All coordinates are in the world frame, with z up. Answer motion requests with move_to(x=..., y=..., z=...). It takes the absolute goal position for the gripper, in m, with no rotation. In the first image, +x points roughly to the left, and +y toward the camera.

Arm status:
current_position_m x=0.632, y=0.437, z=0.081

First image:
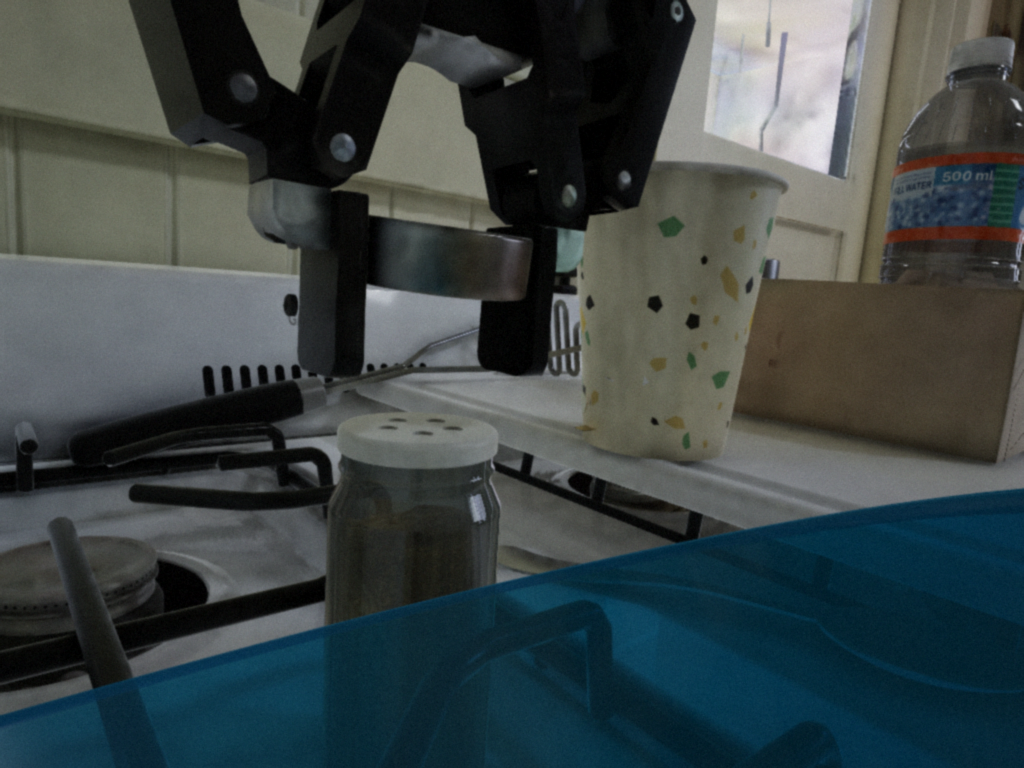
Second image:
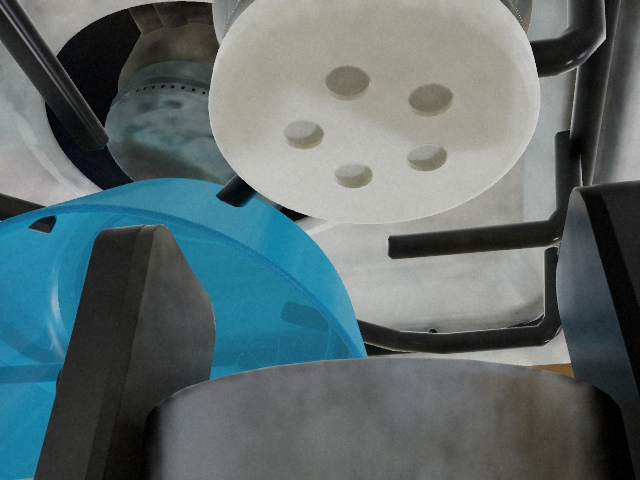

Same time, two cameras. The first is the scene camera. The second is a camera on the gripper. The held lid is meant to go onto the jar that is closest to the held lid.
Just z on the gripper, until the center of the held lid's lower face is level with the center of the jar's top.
move_to(x=0.632, y=0.437, z=0.047)

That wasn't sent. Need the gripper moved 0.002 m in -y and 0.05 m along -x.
move_to(x=0.582, y=0.435, z=0.081)
